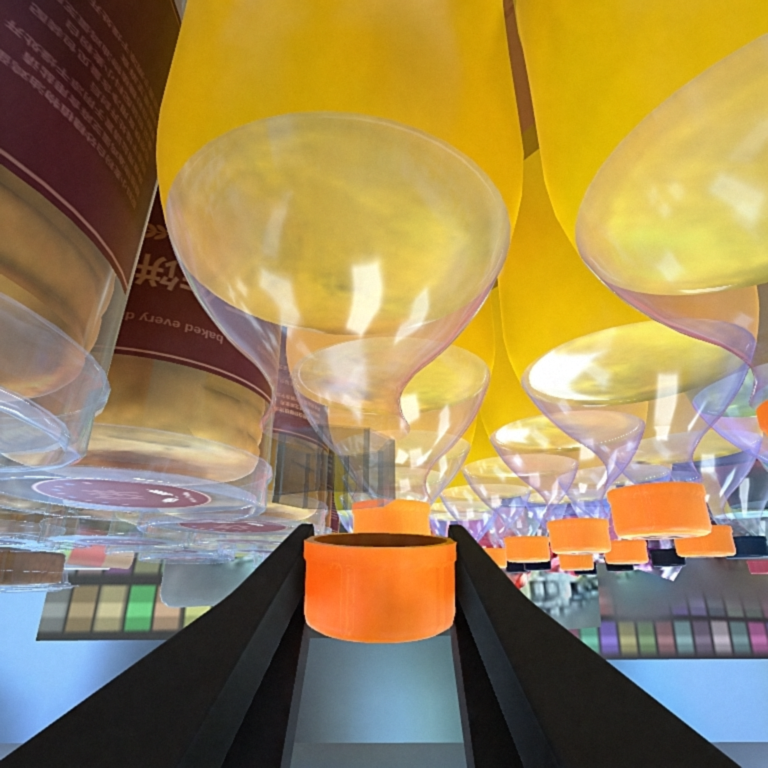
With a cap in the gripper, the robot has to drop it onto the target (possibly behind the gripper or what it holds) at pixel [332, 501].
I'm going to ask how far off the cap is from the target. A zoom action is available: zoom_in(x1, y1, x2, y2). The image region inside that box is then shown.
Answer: zoom_in(240, 378, 630, 768)
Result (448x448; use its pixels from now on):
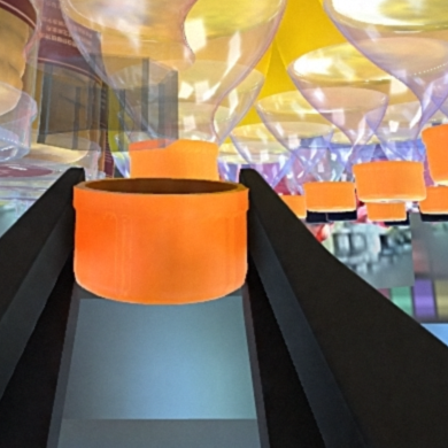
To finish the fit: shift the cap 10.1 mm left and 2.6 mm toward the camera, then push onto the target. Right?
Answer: Not yet. Tilt the cap's back end 11 degrees toward the camera, pivoting on its leading end. Then make that move, and slide it straight on.
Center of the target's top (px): (106,141)
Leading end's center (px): (161,185)
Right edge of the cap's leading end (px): (247,185)
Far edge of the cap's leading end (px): (157,177)
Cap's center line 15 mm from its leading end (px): (160,274)
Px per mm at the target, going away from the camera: 0.9
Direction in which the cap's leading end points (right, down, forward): [0.01, -0.98, 0.21]
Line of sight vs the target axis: 81 degrees
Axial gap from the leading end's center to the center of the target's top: 7.3 mm
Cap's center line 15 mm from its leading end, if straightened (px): (161,276)
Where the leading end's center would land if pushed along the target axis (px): (161,144)
